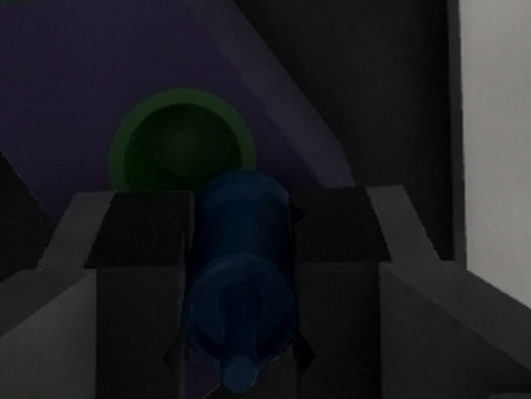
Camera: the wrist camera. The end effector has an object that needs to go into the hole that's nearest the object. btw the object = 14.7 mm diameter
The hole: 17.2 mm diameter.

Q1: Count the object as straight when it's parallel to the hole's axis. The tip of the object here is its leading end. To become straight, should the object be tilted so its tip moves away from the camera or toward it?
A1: It should be tilted so its tip moves away from the camera.
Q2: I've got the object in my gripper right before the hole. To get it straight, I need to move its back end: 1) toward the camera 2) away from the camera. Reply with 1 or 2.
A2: 1
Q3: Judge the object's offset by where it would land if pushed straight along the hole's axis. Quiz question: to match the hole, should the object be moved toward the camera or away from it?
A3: Toward it
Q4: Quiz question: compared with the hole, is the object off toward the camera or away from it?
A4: Away from it
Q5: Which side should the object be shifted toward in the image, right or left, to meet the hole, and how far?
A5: Left, 9 mm
